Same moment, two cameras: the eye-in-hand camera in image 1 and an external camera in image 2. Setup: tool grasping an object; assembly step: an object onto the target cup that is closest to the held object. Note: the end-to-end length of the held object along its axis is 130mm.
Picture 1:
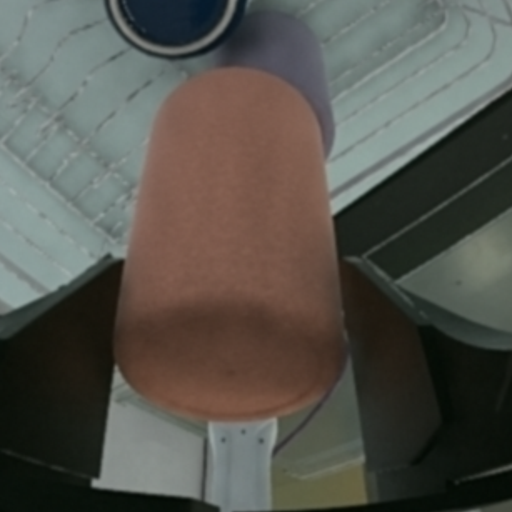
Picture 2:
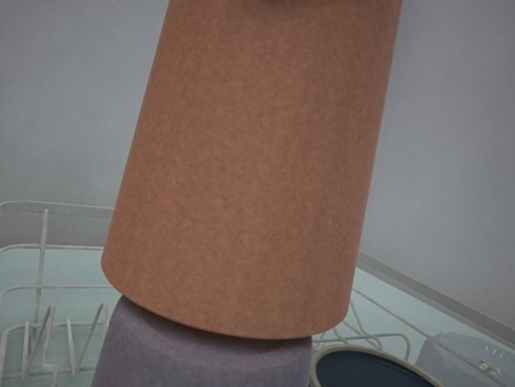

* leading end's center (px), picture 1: x=235, y=149
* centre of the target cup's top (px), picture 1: x=277, y=140
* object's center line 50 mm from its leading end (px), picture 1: x=233, y=206
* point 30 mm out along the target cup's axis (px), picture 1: x=280, y=170
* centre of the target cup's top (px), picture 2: x=218, y=308
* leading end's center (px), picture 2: x=228, y=272
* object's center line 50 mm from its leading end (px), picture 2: x=258, y=136
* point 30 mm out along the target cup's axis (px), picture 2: x=238, y=215
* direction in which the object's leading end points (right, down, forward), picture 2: [-0.22, 0.96, 0.15]
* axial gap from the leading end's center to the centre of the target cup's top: 0.43 cm
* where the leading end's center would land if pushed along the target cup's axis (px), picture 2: x=226, y=283
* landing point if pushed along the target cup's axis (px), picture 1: x=235, y=145

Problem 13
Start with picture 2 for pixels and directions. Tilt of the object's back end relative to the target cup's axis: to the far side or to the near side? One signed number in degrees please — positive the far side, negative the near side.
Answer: -1

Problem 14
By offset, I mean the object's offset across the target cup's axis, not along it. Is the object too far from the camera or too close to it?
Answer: Too far from the camera, by 21.3 mm.

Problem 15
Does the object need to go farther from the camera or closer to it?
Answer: Closer to the camera, by 21.3 mm.

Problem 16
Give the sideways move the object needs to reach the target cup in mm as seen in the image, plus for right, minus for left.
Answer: -0.7 mm

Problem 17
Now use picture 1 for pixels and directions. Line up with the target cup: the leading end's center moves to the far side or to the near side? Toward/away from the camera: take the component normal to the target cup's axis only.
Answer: near side

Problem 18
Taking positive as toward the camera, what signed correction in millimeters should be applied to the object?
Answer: +2.6 mm

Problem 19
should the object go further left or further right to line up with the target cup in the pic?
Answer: further right

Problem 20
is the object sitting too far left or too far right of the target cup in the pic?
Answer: too far left
